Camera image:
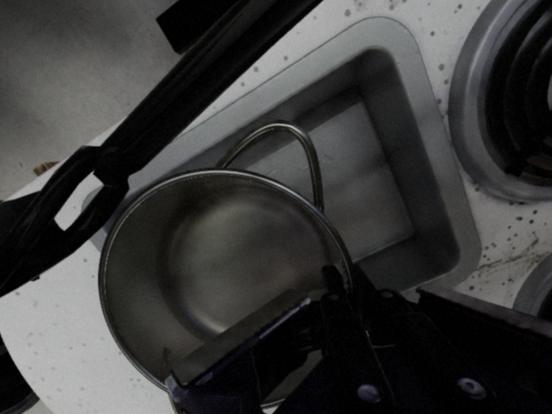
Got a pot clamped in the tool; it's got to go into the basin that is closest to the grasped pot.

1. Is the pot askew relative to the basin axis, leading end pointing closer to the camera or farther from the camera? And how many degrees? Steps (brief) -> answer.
Leading end at (249, 268)
50 mm back along its center line: (233, 295)
If it were straight, that would be at (233, 306)
The difference has a component of 10.0 px closer to the camera
At about 1.57 px/mm, that's 10.0 / 1.57 = 6.4 mm
Its rear end leans asin(6.4 / 50) = 7° that way, so its leading end points farther from the camera
Final answer: 7° farther
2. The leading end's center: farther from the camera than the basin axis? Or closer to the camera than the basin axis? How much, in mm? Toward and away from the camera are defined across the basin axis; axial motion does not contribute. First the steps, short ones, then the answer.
Leading end at (249, 268), basin at (281, 242)
Gap along the axis ≈ 16.2 mm
Pushed straight in, it lands at (252, 260)
Its miss has a component of 26.0 px farther from the camera
Scale that way ≈ 1.24 px/mm
Offset = 26.0 / 1.24 = 21.0 mm
Final answer: 21.0 mm farther
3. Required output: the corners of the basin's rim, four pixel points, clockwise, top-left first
(91, 217), (387, 35), (466, 265), (215, 371)
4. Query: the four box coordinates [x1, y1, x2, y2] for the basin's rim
[91, 35, 466, 371]
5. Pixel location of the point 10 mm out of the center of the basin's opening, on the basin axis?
(280, 246)
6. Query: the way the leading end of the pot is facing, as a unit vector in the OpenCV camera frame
[0.03, -0.26, 0.97]
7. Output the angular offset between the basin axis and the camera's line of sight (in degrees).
19
